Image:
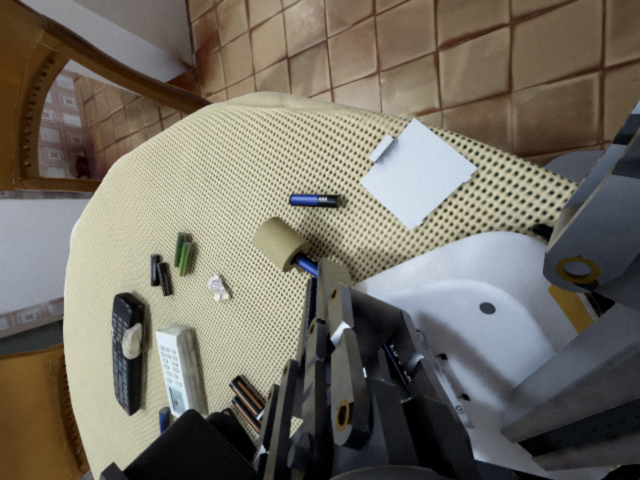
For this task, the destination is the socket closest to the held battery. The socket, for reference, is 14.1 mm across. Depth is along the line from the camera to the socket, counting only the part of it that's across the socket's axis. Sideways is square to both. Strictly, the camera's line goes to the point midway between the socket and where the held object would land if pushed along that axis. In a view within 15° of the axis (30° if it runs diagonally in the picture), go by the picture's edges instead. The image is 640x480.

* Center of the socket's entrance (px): (297,257)
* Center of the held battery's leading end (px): (299,258)
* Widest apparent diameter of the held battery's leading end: 14 px
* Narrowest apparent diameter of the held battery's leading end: 3 px
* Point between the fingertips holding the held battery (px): (327,278)
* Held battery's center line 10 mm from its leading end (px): (310,265)
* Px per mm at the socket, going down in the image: 1.3
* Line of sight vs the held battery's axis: 76 degrees
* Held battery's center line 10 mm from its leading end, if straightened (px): (308,266)
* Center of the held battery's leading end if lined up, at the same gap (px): (298,258)
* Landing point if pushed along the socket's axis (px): (297,256)
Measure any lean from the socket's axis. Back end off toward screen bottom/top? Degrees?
Toward screen top, 8°
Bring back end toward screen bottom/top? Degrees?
Toward screen bottom, 8°
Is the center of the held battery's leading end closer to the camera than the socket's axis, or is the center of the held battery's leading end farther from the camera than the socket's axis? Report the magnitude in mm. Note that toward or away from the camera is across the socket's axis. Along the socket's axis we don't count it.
Unclear from this view: probably between 3 mm closer and 7 mm farther. A closer look or another angle would help.
